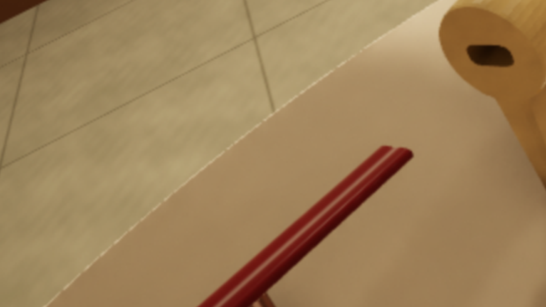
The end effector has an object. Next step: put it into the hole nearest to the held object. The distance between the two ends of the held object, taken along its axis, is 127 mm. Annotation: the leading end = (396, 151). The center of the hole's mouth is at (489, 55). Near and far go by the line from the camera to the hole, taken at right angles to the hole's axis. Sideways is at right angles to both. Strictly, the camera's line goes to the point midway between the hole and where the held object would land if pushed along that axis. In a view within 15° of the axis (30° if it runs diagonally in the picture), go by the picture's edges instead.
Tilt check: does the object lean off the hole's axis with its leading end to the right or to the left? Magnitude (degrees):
7° right
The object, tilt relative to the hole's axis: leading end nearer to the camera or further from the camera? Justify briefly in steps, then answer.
If it were straight, the object would be seen about 60° from end-on
It's seen about 55° from end-on
Its rear end leans 60 - 55 = 5° nearer to the camera, so its leading end points further from the camera
=> Further
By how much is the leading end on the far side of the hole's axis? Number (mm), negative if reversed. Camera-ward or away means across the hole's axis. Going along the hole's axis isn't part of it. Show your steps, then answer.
Leading end at (396, 151), hole at (489, 55)
Gap along the axis ≈ 23.5 mm
Pushed straight in, it lands at (483, 45)
Its miss has a component of 3.9 px nearer to the camera
Scale that way ≈ 4.14 px/mm
Offset = 3.9 / 4.14 = 0.9 mm
=> -0.9
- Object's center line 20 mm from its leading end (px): (294, 243)
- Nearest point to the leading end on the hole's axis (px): (404, 162)
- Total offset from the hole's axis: 1.9 mm
